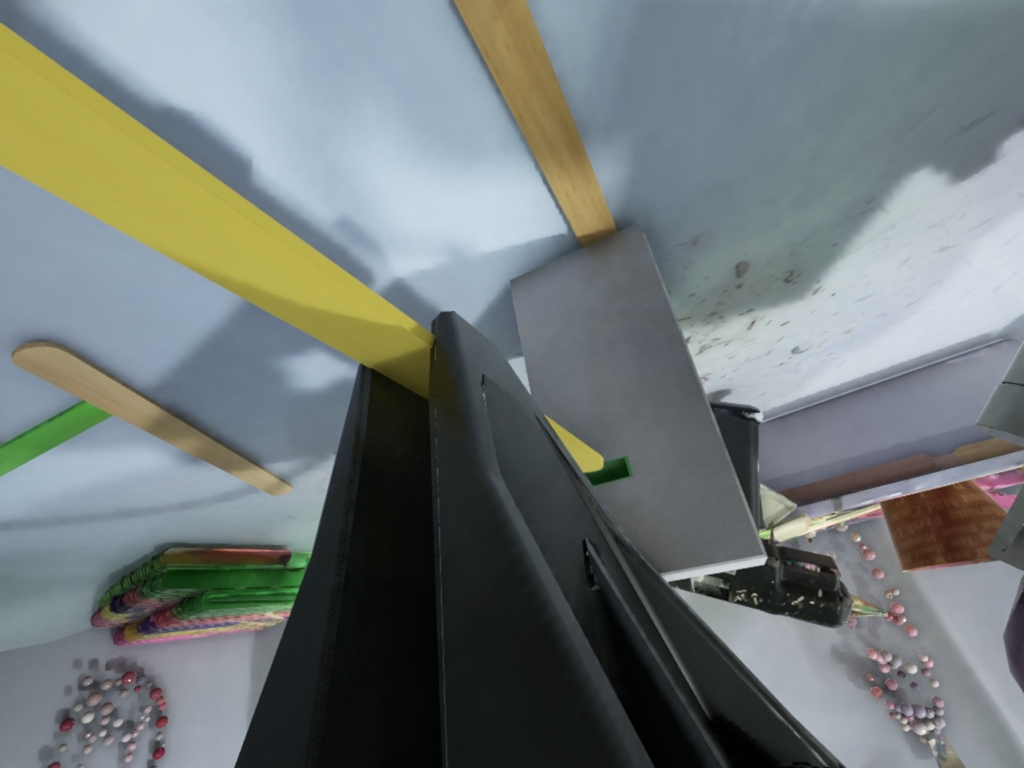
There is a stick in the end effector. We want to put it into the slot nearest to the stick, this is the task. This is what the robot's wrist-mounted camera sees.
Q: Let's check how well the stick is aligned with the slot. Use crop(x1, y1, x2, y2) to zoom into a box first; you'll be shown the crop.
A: crop(550, 420, 650, 520)
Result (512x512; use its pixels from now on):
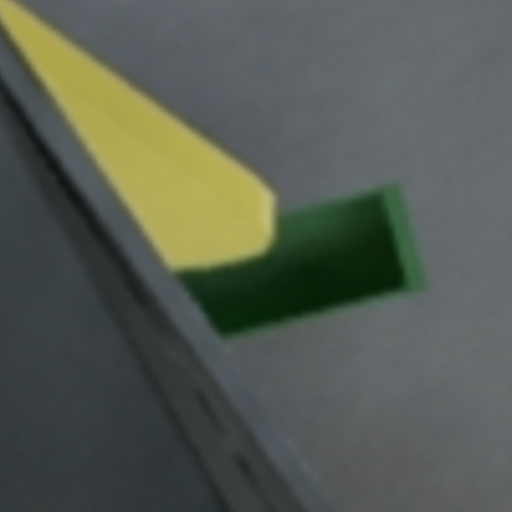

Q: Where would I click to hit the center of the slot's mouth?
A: (240, 281)

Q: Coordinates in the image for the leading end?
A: (189, 246)

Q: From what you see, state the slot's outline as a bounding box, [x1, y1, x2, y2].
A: [82, 191, 409, 368]

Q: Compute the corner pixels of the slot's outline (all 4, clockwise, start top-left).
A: (82, 274), (383, 191), (409, 288), (101, 368)

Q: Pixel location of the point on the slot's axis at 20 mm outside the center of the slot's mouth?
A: (96, 184)

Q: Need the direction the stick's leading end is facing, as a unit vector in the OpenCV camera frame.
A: [0.58, 0.42, 0.70]

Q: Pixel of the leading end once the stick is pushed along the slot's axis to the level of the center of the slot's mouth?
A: (238, 279)

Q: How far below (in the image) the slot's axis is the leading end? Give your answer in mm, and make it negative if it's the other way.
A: 0

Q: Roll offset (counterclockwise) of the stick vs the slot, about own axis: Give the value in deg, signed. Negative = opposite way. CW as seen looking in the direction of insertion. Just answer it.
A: -12

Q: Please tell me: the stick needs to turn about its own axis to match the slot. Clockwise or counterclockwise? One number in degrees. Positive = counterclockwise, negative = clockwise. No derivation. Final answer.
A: 12

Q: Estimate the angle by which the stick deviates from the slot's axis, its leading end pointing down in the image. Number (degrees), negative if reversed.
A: 6

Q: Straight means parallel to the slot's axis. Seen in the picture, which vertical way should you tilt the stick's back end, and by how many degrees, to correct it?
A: Down, 6°

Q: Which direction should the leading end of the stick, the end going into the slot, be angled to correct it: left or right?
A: left
